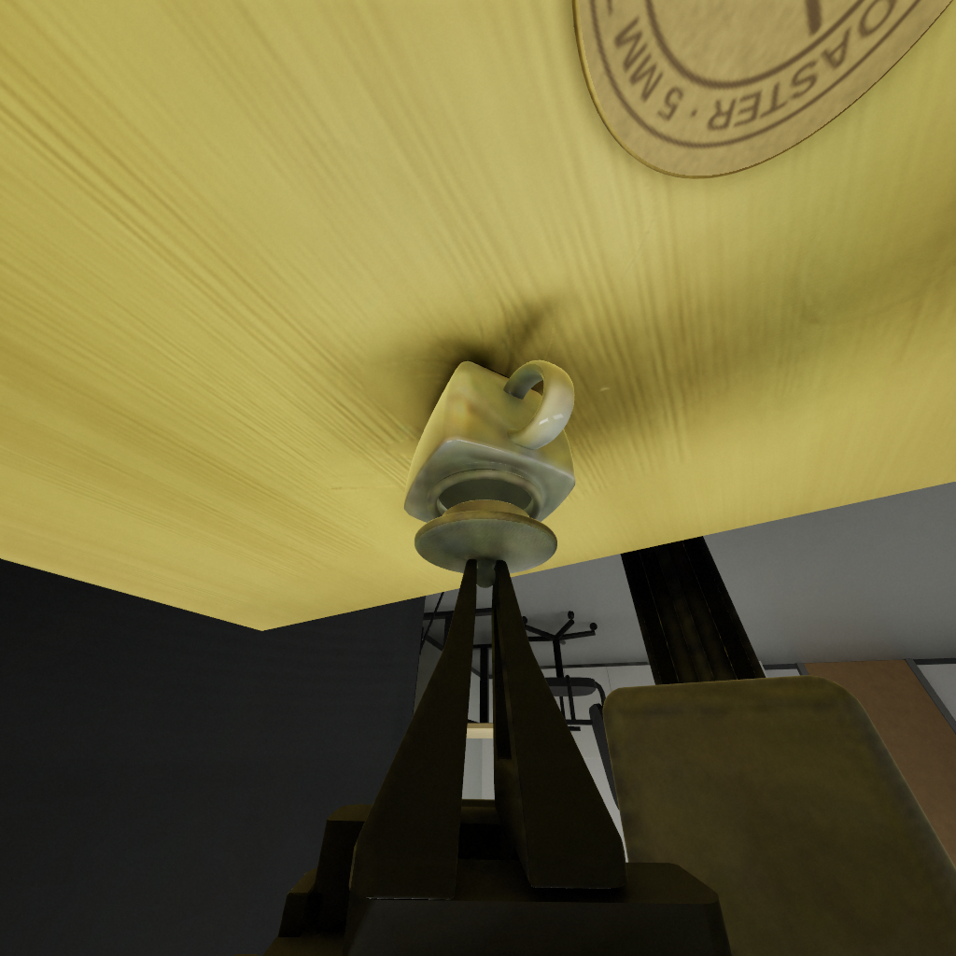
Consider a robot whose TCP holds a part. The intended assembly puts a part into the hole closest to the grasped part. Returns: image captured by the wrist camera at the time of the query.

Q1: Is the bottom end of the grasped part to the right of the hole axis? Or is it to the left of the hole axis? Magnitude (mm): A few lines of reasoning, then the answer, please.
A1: Leading end at (485, 522), hole at (484, 510)
Gap along the axis ≈ 4.5 mm
Pushed straight in, it lands at (485, 512)
Its miss has a component of 1.0 px to the right
Scale that way ≈ 2.4 px/mm
Offset = 1.0 / 2.4 = 0.4 mm
Answer: 0.4 mm right
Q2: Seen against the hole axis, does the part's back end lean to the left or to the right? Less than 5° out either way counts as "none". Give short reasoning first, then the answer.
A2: Leading end at (485, 522)
20 mm back along its center line: (485, 569)
If it were straight, that would be at (485, 567)
The difference has a component of 0.5 px to the left
At about 2.66 px/mm, that's 0.5 / 2.66 = 0.2 mm
Its back end leans asin(0.2 / 20) = 1° that way, so its leading end points to the right
Answer: none
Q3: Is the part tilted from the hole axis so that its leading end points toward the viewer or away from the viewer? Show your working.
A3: Leading end at (485, 522)
20 mm back along its center line: (485, 569)
If it were straight, that would be at (485, 567)
The difference has a component of 1.7 px away from the viewer
At about 1.13 px/mm, that's 1.7 / 1.13 = 1.5 mm
Its back end leans asin(1.5 / 20) = 4° that way, so its leading end points toward the viewer
Answer: Toward
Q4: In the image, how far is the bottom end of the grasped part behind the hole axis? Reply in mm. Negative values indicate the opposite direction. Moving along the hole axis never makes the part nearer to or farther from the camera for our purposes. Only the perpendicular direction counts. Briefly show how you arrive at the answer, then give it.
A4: Leading end at (485, 522), hole at (484, 510)
Gap along the axis ≈ 4.5 mm
Pushed straight in, it lands at (485, 512)
Its miss has a component of 2.3 px away from the viewer
Scale that way ≈ 1.33 px/mm
Offset = 2.3 / 1.33 = 1.7 mm
Answer: 1.7
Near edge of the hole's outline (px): (484, 479)
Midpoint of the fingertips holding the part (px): (485, 564)
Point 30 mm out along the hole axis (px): (484, 579)
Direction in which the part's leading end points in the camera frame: [0.02, -0.82, 0.57]
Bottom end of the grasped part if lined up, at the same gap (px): (484, 519)
